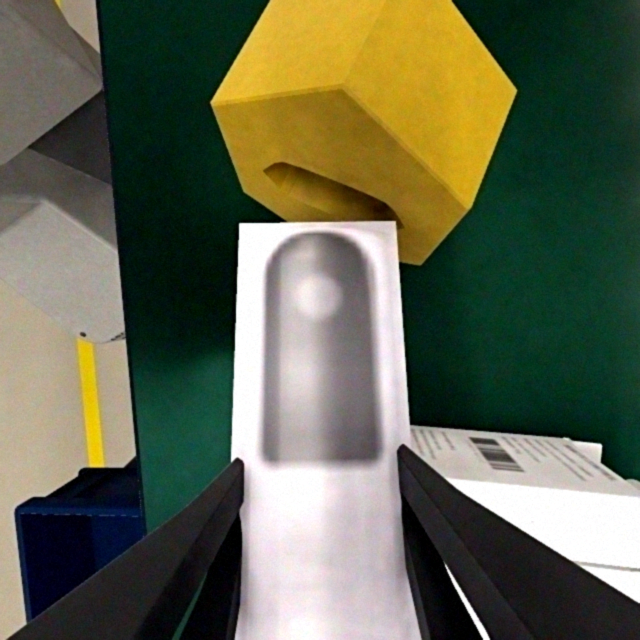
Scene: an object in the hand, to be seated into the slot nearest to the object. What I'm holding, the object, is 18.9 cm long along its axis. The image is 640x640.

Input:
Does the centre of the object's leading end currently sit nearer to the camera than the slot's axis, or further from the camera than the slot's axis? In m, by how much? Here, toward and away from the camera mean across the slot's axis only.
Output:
nearer, 0.004 m
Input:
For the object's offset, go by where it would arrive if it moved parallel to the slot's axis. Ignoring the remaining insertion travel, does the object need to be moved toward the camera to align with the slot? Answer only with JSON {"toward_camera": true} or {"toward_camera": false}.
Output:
{"toward_camera": false}
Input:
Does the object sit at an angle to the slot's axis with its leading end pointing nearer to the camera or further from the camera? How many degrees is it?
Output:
further, 6 deg
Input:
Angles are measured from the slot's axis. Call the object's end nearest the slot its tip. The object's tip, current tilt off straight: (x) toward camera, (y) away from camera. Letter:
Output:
y
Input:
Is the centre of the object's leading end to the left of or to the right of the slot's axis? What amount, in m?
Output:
left, 0.001 m
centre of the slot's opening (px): [332, 198]
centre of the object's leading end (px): [317, 222]
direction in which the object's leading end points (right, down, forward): [-0.02, -0.98, 0.21]
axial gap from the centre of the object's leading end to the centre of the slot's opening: 0.013 m
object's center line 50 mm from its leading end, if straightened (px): [254, 354]
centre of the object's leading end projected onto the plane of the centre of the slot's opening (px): [332, 192]
